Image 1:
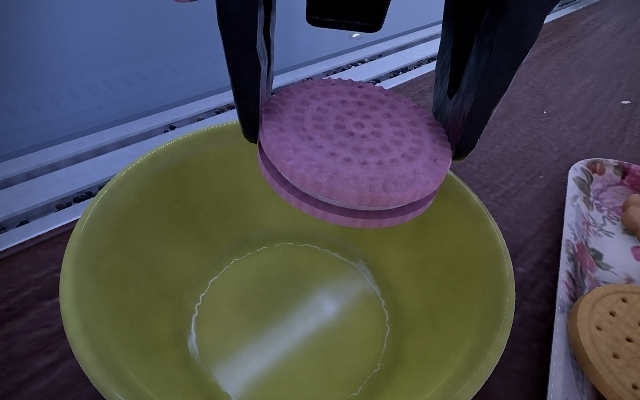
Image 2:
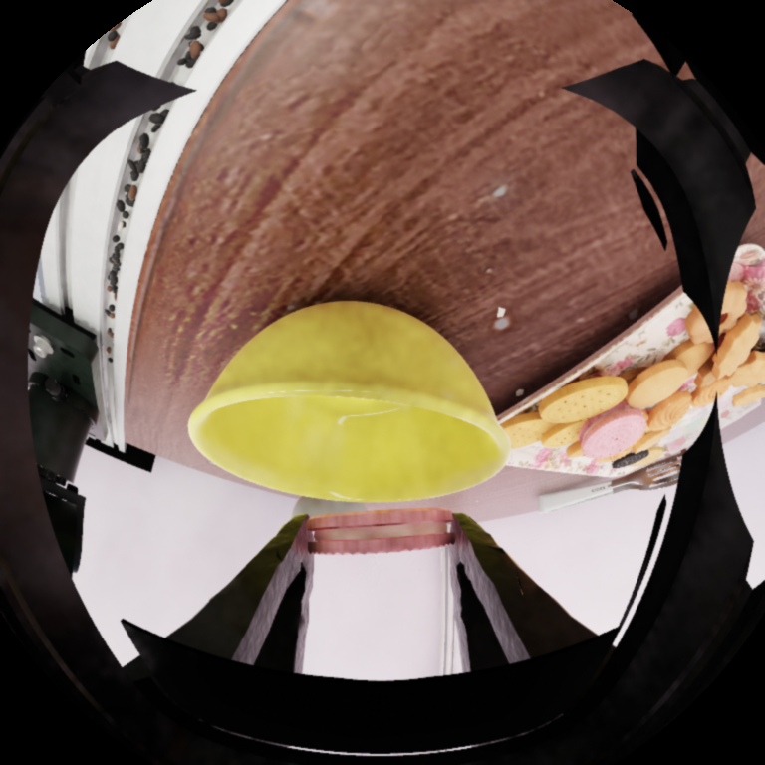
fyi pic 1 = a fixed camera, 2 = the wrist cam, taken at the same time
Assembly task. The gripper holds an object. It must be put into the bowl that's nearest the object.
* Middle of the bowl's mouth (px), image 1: [297, 222]
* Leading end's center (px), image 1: [348, 162]
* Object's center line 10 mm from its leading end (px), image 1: [357, 130]
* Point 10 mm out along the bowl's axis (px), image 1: [298, 195]
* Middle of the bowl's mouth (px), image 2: [347, 473]
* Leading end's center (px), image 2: [379, 517]
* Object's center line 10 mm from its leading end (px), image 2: [381, 546]
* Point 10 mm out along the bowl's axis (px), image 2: [345, 499]
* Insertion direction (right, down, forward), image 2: [0.02, -0.84, 0.55]
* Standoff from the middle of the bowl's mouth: 17.0 mm
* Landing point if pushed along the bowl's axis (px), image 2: [380, 469]
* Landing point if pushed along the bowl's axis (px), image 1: [341, 209]
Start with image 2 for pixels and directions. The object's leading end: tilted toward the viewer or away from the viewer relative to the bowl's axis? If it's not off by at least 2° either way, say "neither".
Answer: Toward
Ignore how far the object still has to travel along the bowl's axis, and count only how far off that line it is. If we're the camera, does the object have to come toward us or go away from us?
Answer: away from us
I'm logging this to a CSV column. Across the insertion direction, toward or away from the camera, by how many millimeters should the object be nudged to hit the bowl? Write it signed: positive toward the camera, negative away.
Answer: -7.5
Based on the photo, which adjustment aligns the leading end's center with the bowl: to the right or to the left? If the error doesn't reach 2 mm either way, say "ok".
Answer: Left
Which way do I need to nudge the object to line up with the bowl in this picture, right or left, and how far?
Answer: Left, 11.9 mm
